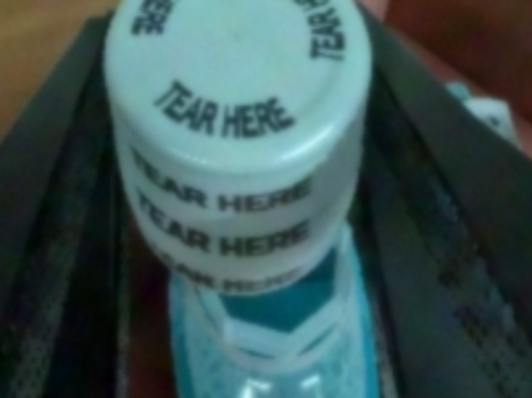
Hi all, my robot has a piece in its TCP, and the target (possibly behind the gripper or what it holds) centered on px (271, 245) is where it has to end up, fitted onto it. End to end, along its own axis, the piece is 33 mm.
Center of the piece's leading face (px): (239, 171)
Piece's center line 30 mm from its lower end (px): (236, 48)
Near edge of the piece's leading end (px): (233, 298)
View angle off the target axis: 16 degrees
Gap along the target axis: 20 mm
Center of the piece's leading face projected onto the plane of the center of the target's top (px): (240, 219)
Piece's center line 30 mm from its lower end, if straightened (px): (237, 68)

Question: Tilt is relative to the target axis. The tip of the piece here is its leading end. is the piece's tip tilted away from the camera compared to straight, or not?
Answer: no

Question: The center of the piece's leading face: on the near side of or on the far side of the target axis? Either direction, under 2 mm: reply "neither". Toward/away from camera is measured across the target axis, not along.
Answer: Far side

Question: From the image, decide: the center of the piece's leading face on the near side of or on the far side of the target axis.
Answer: Far side

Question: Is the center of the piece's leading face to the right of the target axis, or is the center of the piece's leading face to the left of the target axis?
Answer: Left

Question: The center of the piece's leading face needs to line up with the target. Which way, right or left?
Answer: Right
